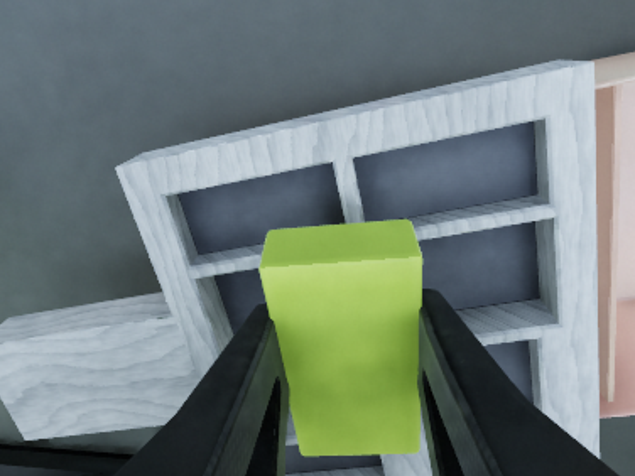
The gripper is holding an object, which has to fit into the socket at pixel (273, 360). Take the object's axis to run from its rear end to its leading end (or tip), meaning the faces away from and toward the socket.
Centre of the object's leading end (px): [348, 328]
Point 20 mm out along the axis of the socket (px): [260, 412]
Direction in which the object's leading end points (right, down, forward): [0.05, -0.51, 0.86]
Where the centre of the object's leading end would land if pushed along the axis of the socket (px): [348, 284]
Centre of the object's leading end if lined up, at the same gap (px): [260, 411]
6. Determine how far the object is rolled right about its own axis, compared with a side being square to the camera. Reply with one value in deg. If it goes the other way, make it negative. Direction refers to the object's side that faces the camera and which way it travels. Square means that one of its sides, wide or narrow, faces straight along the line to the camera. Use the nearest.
-2
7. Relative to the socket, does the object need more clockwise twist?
No.
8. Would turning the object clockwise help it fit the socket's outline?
No.
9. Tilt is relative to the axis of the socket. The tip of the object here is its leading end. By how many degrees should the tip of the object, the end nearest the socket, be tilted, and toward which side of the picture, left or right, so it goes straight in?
4° to the right
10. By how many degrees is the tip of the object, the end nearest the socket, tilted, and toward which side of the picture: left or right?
4° to the left
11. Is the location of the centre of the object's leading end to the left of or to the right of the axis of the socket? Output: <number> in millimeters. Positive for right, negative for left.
18
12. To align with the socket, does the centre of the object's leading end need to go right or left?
Left
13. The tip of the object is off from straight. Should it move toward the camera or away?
away
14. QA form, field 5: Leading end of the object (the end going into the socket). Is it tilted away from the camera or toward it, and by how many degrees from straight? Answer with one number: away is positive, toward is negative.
-10°
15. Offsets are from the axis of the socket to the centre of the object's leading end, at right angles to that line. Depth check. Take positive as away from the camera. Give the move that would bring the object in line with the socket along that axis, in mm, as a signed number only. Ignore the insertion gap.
+29
